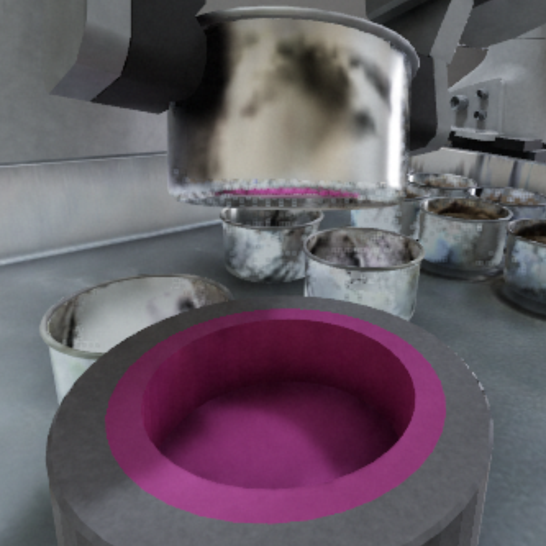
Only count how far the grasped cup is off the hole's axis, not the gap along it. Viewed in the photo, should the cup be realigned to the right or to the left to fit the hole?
Left
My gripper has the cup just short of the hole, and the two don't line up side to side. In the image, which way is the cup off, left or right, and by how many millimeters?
Right, 0.7 mm
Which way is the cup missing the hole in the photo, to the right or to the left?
It's missing it to the right.
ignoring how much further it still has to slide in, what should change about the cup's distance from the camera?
make it closer
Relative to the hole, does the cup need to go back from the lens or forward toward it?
Forward toward the lens, 11.7 mm.
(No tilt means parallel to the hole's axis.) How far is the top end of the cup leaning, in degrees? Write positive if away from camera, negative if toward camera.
+19°
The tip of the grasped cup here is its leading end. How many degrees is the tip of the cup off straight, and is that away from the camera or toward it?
19°, toward the camera
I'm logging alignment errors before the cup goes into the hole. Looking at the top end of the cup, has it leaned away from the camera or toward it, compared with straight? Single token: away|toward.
away
